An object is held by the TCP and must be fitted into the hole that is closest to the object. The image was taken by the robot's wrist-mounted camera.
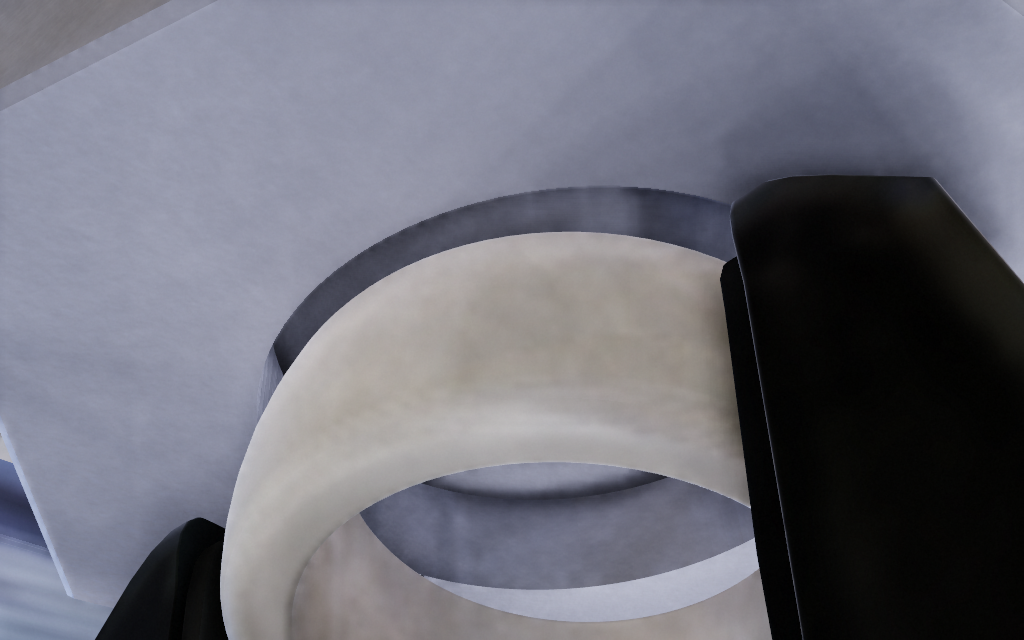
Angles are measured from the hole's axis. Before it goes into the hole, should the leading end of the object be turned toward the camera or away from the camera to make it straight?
toward

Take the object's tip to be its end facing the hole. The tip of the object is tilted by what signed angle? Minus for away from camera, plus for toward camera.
-9°

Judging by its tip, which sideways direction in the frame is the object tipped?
Right
